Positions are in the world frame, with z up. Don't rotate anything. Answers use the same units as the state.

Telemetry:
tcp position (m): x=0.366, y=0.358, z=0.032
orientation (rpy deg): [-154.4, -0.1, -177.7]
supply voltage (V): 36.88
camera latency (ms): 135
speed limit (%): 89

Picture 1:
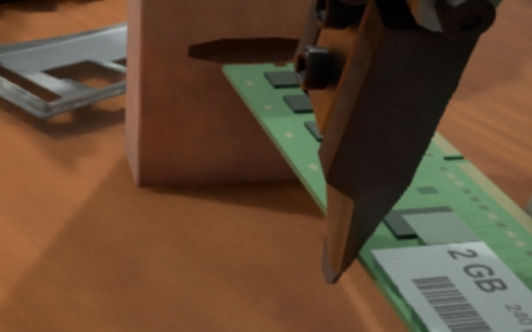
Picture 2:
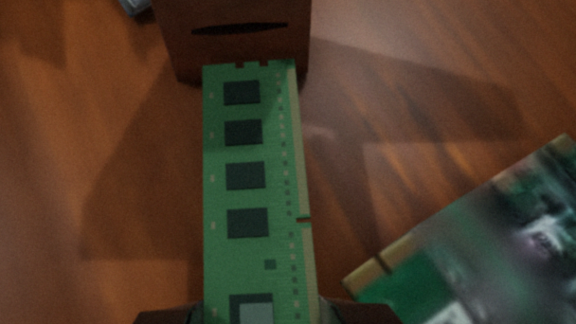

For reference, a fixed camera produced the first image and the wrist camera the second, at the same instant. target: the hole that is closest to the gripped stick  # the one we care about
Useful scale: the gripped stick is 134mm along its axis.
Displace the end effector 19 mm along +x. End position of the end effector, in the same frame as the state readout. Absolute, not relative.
x=0.385, y=0.358, z=0.032

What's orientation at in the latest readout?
[-154.4, -0.1, -177.7]
